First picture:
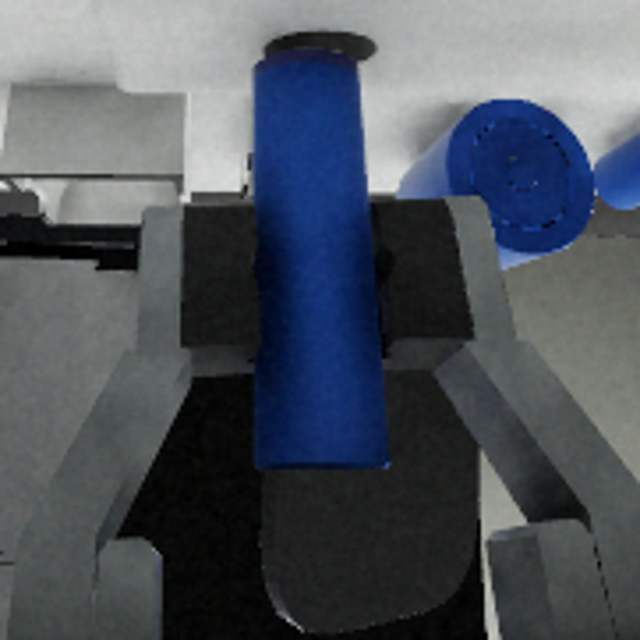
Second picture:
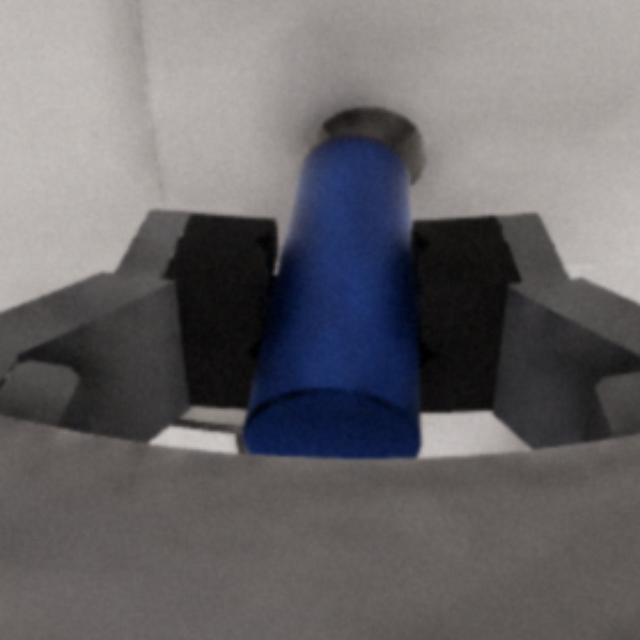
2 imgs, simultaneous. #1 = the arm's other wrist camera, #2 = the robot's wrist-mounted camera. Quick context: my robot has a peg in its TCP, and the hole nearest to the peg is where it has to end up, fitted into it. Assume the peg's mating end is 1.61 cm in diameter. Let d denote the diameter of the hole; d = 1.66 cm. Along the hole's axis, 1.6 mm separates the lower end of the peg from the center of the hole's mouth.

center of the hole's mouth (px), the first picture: (319, 51)
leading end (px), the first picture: (305, 68)
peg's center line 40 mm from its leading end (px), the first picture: (319, 372)
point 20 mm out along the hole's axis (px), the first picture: (326, 192)
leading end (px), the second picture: (354, 180)
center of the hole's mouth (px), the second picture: (367, 156)
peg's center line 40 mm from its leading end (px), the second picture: (339, 372)
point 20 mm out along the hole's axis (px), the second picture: (364, 244)
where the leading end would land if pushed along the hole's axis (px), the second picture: (354, 174)
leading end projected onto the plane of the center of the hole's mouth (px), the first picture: (304, 58)
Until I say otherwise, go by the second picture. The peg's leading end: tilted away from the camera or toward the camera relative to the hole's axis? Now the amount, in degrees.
away, 5°
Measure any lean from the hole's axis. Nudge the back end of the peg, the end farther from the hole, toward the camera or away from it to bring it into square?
Away from it
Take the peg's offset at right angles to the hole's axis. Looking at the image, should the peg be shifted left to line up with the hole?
No
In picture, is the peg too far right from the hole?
No
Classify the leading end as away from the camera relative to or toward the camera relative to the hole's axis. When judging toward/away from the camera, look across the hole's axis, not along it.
away
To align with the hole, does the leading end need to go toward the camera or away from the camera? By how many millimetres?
toward, 3 mm
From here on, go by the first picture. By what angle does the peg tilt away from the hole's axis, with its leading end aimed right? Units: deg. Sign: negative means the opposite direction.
-1
